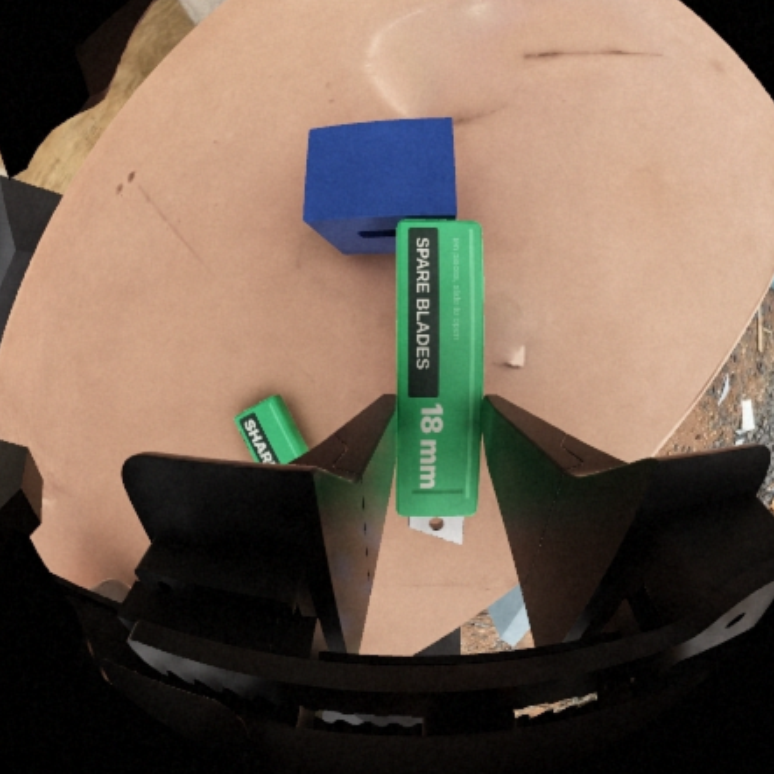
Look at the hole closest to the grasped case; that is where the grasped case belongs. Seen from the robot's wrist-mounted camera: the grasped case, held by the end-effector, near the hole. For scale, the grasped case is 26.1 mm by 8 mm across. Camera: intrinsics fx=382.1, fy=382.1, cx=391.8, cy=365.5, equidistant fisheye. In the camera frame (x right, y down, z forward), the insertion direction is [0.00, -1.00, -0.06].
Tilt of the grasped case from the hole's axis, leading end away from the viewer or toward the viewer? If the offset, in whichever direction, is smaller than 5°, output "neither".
neither
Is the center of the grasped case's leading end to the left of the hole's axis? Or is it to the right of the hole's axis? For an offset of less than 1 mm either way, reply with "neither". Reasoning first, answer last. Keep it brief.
Leading end at (439,222), hole at (396,233)
Gap along the axis ≈ 1.1 mm
Pushed straight in, it lands at (439,218)
Its miss has a component of 42.8 px to the right
Scale that way ≈ 3.02 px/mm
Offset = 42.8 / 3.02 = 14.2 mm
=> right
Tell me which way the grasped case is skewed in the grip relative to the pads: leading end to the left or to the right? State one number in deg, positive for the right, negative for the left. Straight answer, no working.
0
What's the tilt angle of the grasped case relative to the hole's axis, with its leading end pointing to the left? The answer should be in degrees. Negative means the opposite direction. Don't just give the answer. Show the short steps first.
Leading end at (439,222)
50 mm back along its center line: (439,383)
If it were straight, that would be at (439,383)
The difference has a component of 0.1 px to the left
At about 3.29 px/mm, that's 0.1 / 3.29 = 0.0 mm
Its tail end leans asin(0.0 / 50) = 0° that way
=> 0
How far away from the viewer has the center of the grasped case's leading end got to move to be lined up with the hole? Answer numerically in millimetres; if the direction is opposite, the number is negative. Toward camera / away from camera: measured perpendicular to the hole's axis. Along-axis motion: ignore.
16.4
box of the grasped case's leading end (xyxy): [397, 217, 480, 226]
